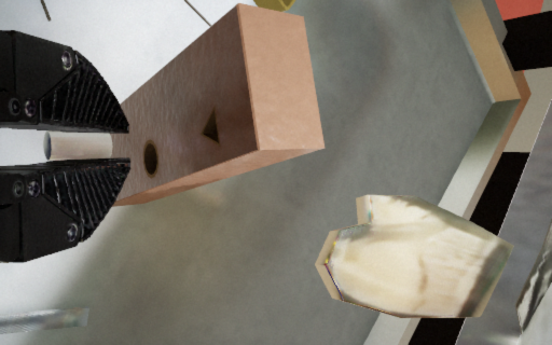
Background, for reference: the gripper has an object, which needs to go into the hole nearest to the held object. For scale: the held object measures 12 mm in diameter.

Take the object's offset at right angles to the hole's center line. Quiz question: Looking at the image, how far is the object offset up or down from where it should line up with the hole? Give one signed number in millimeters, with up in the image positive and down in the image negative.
+7 mm

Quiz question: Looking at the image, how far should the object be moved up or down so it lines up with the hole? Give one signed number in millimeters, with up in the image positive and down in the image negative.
-7 mm
